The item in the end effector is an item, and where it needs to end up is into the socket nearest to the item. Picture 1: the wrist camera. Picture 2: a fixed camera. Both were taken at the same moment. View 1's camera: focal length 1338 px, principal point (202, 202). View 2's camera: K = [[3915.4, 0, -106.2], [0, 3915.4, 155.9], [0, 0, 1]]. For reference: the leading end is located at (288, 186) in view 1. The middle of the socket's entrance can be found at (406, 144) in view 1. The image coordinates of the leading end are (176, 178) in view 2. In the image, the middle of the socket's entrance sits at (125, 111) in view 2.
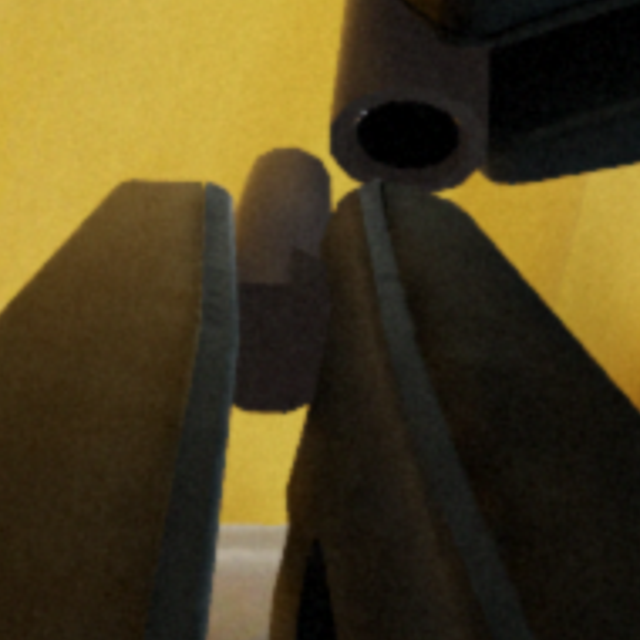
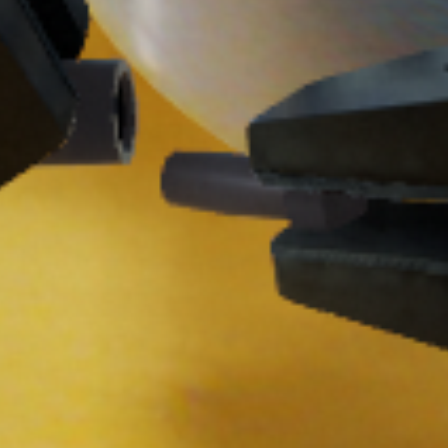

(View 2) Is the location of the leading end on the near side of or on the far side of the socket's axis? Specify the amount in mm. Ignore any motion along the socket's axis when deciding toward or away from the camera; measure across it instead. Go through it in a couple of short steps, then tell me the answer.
View 2: leading end at (176, 178), socket at (125, 111)
View 1: leading end at (288, 186), socket at (406, 144)
Let g be the gap along the axis, d the offset away from view 2's camera, and s the offset downward in view 2
s ≈ 5.4 mm
In view 2 it looks 3.9 mm out along the axis: 0.97 g + 0.23 d = 3.9
In view 1 it looks 2.6 mm out along the axis: 0.73 g + 0.64 d - 0.26 s = 2.6
Solving: g = 3.5 mm, d = 2.3 mm
=> 2.3 mm to the far side
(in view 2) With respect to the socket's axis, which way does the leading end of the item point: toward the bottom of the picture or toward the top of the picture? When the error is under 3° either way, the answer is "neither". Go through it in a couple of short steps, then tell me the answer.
Leading end at (176, 178)
10 mm back along its center line: (281, 189)
If it were straight, that would be at (300, 175)
The difference has a component of 13.4 px toward the bottom of the picture
At about 12.69 px/mm, that's 13.4 / 12.69 = 1.1 mm
Its tail end leans asin(1.1 / 10) = 6° that way, so its leading end points toward the top of the picture
=> up
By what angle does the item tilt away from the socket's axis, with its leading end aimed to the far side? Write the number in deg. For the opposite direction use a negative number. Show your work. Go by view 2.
If it were straight, the item would be seen about 77° from end-on
It's seen about 55° from end-on
Its tail end leans 77 - 55 = 22° to the near side, so its leading end points to the far side
=> 22
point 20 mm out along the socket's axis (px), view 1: (381, 475)
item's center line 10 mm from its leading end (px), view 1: (275, 279)
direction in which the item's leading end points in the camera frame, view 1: [0.12, -0.44, 0.89]
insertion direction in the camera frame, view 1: [0.15, -0.75, 0.64]
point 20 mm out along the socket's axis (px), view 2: (374, 104)
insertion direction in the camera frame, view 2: [-0.96, 0.03, 0.29]
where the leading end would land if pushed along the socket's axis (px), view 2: (134, 179)
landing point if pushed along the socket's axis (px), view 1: (296, 138)
